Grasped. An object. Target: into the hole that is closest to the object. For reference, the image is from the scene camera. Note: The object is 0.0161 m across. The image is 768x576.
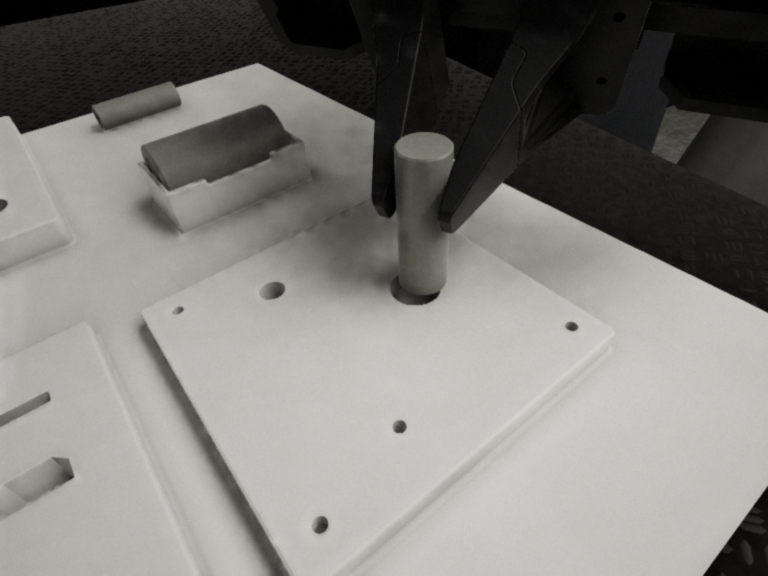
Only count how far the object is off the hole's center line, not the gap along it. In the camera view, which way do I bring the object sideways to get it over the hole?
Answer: To the left
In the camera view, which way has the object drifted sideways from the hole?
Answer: To the right
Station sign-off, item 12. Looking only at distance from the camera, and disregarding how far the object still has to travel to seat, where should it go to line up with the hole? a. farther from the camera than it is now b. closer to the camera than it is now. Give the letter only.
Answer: b
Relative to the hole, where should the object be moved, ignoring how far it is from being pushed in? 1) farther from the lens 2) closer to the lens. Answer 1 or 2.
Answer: 2
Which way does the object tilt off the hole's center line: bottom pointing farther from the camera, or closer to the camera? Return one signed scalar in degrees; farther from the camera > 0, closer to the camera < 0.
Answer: 1
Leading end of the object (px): (422, 279)
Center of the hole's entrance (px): (415, 286)
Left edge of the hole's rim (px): (389, 287)
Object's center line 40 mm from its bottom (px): (423, 176)
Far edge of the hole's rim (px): (414, 270)
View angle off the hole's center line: 47 deg
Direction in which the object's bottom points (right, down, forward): [0.05, 0.71, 0.70]
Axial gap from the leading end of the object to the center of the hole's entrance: 1.4 mm
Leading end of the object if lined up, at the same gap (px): (415, 283)
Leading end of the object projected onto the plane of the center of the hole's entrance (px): (422, 282)
